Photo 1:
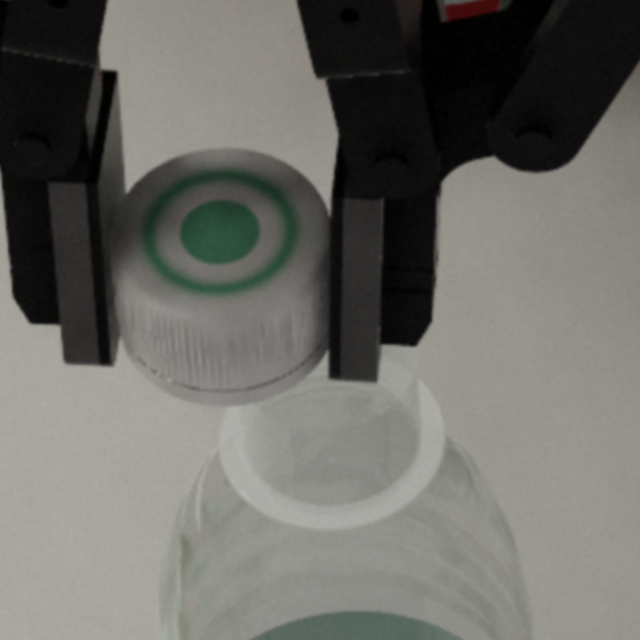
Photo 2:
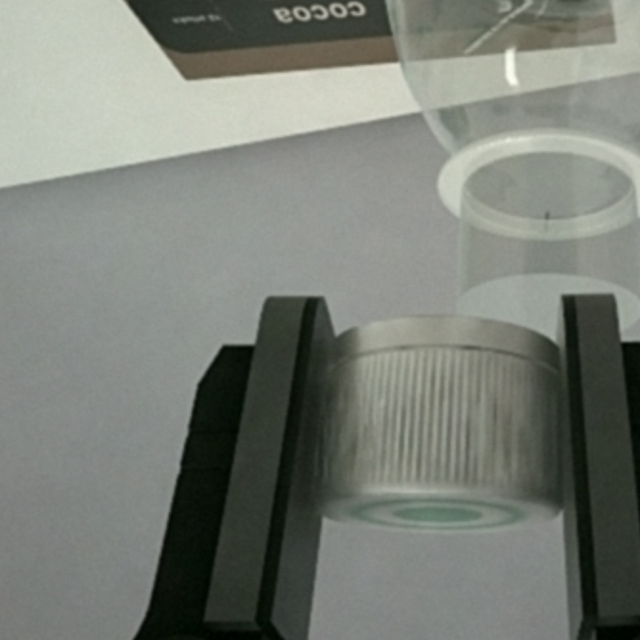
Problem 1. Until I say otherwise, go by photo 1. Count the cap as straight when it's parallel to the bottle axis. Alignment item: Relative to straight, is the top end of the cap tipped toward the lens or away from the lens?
The top end is tipped 2° toward the lens.
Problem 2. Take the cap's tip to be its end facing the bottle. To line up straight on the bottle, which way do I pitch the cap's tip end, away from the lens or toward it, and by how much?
Toward the lens, 2°
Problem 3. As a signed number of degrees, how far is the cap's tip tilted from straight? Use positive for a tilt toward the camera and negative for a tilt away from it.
-2°
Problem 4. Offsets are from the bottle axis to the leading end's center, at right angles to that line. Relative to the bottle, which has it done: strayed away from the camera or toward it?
away
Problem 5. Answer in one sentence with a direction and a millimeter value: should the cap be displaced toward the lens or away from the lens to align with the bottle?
It should be displaced 3.2 mm toward the lens.
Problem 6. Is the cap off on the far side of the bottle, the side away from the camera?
Yes
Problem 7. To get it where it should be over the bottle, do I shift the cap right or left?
right
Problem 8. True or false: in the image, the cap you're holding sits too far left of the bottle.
True
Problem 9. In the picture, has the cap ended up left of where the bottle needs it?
Yes
